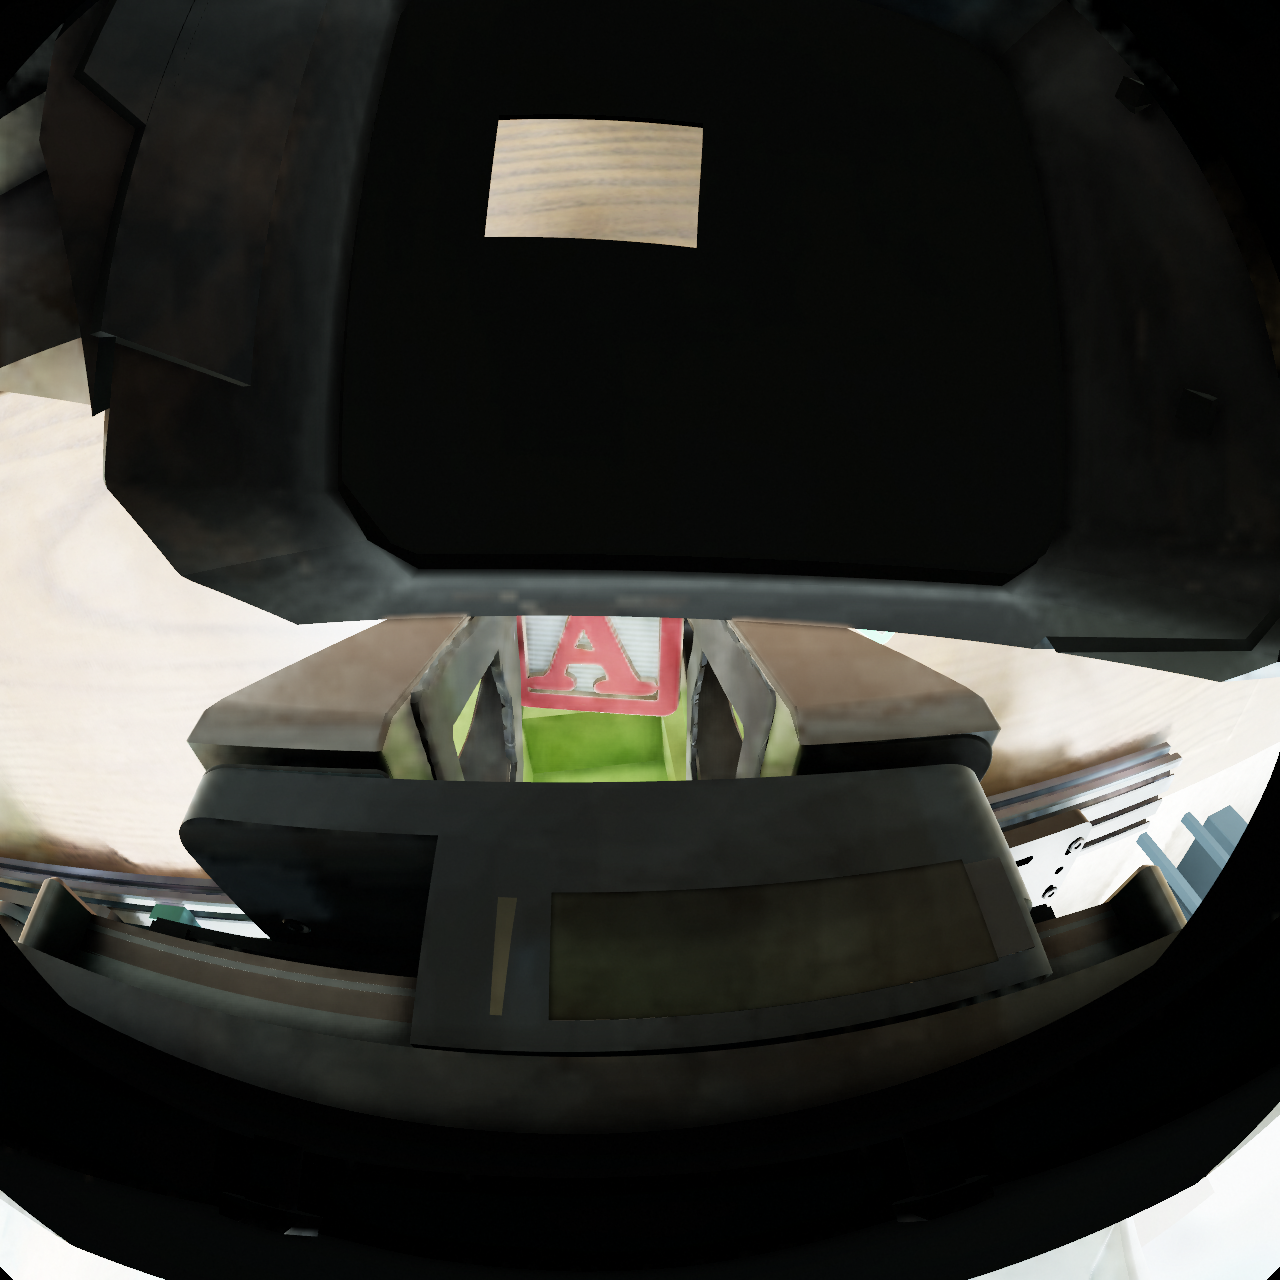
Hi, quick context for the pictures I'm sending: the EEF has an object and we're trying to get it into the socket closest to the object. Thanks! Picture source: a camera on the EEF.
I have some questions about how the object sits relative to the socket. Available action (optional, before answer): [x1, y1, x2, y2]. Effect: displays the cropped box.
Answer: [530, 600, 890, 960]
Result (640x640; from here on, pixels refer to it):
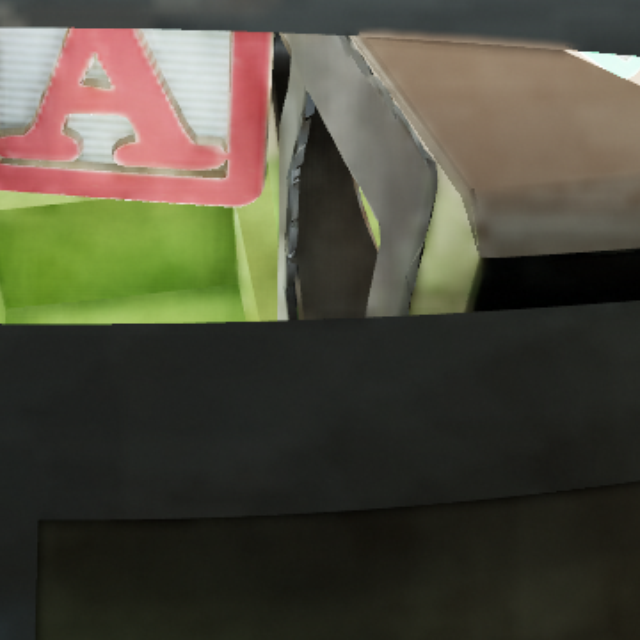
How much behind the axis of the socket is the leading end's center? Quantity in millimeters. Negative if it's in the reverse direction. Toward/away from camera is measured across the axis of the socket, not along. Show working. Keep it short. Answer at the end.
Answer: Leading end at [133, 120], socket at [110, 280]
Gap along the axis ≈ 23.9 mm
Pushed straight in, it lands at [154, 285]
Its miss has a component of 11.8 px toward the viewer
Scale that way ≈ 5.19 px/mm
Offset = 11.8 / 5.19 = 2.3 mm
Answer: -2.3
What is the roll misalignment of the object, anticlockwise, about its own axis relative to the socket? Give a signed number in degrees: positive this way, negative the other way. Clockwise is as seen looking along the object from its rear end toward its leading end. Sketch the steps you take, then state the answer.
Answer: Across its leading end, its midline runs from [6, 112] to [265, 128]
Matched to the socket, that would run from [2, 124] to [263, 116]
So it's rolled about 10° clockwise
Answer: -10
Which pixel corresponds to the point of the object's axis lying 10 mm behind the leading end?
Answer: [132, 40]
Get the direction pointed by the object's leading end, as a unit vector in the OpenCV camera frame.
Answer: [-0.01, 0.87, 0.49]
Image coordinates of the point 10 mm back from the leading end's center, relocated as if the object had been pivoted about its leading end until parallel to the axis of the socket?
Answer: [123, 40]
